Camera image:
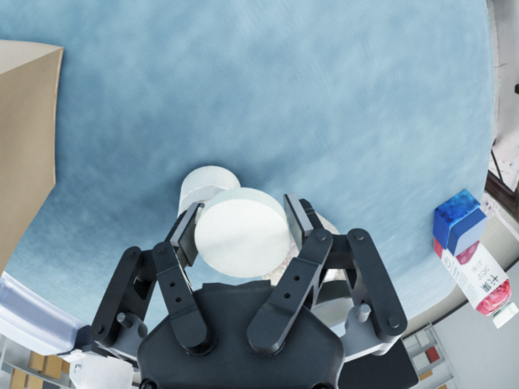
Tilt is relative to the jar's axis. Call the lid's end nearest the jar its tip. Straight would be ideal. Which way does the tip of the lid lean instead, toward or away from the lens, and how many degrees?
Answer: Away from the lens, 13°
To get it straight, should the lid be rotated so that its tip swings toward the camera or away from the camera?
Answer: Toward the camera
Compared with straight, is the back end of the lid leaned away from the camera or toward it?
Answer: Toward the camera
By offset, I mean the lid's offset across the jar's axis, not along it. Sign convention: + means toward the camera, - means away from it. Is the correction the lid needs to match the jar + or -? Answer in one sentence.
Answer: The correction is -.
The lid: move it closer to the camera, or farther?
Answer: Farther
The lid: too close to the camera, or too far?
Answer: Too close
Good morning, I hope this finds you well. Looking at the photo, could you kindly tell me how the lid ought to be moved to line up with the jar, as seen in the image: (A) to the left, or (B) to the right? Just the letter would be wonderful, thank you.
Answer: A
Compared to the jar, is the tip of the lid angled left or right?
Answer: Right.
